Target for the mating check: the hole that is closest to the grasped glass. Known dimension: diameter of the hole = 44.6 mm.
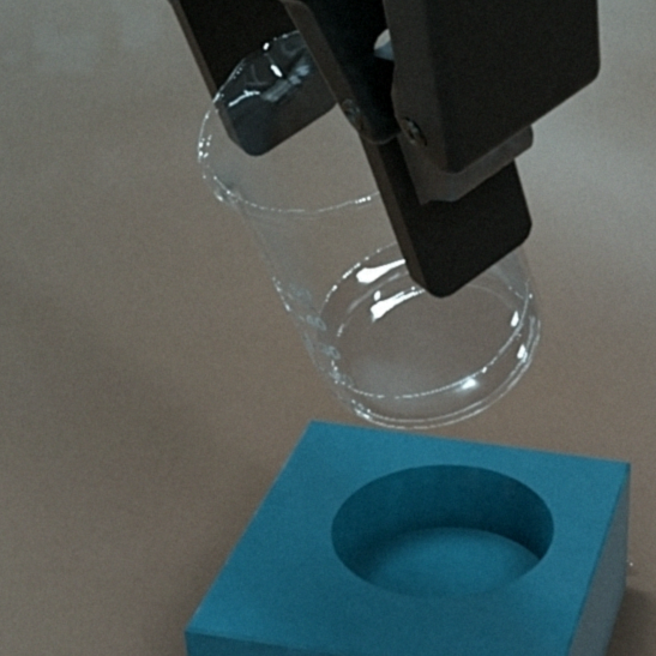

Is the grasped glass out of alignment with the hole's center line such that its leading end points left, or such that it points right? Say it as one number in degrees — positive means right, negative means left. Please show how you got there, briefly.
Leading end at (438, 351)
50 mm back along its center line: (356, 158)
If it were straight, that would be at (431, 105)
The difference has a component of 76.0 px left
At about 5.88 px/mm, that's 76.0 / 5.88 = 12.9 mm
Its rear end leans asin(12.9 / 50) = 15° that way, so its leading end points right
Final answer: 15
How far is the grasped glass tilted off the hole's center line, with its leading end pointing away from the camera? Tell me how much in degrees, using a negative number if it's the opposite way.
16
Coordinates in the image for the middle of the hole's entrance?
(442, 527)
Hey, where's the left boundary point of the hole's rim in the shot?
(330, 531)
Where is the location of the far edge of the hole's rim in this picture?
(441, 464)
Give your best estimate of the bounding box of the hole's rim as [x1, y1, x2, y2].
[330, 464, 553, 597]
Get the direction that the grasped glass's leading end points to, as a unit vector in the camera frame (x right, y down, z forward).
[0.21, 0.62, 0.75]
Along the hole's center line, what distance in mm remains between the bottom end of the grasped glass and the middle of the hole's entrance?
41.3 mm
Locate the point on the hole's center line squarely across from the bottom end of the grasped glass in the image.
(438, 351)
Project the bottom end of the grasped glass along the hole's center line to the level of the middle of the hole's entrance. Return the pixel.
(442, 527)
